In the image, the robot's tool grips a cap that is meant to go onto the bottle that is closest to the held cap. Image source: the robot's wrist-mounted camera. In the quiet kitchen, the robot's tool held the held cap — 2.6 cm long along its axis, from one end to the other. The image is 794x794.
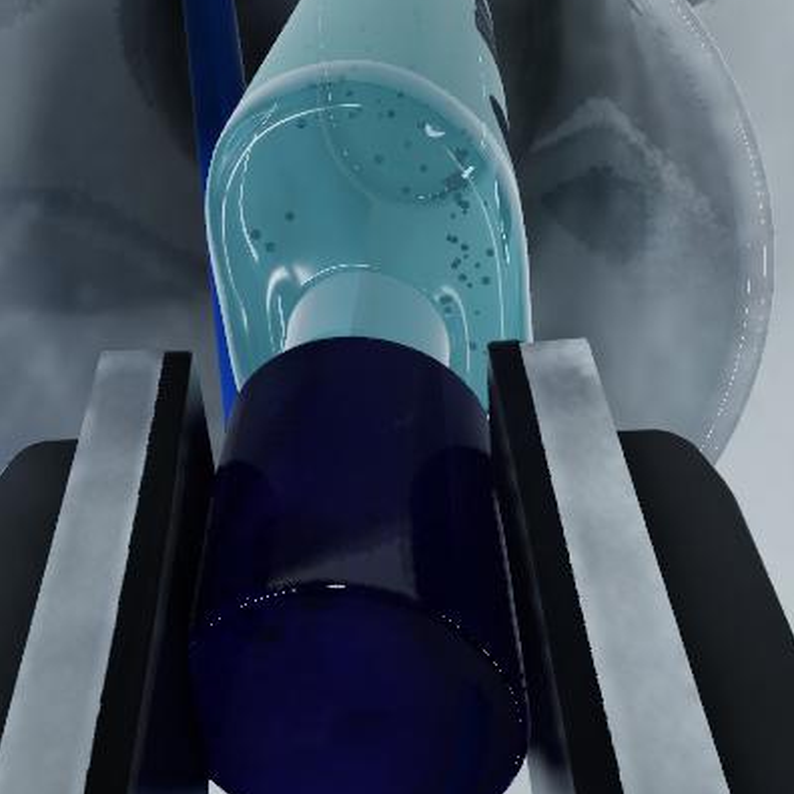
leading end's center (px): (358, 444)

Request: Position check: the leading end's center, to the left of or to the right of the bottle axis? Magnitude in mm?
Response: right, 0.5 mm
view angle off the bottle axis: 31°

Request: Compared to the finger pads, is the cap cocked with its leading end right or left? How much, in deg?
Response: right, 3°
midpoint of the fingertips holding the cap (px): (339, 459)
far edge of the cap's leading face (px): (343, 544)

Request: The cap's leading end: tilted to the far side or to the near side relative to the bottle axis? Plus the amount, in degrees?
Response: near side, 4°

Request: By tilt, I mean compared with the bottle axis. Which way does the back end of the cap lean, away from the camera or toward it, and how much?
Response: Away from the camera, 4 degrees.
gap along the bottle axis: 12.6 mm
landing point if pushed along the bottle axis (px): (370, 364)
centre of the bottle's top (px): (368, 346)

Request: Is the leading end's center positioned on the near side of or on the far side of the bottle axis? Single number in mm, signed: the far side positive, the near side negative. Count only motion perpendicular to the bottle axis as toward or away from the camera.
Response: 1.9

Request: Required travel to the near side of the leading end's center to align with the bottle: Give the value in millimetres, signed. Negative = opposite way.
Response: 1.9
